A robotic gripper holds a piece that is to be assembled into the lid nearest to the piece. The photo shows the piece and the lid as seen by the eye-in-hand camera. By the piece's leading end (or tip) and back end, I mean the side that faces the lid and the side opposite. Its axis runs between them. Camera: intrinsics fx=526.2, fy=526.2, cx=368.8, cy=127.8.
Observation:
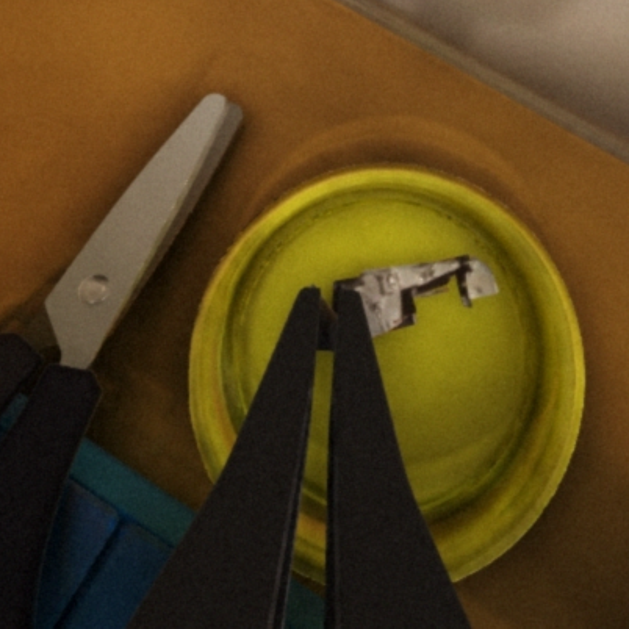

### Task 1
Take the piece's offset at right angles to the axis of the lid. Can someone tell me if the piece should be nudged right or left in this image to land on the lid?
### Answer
It should be nudged right.
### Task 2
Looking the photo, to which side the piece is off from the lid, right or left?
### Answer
Left
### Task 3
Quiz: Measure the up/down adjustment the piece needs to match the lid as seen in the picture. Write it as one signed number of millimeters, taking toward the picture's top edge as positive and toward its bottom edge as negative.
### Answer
-8.5 mm
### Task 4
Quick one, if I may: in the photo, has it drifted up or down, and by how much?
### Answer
Up, 8.5 mm
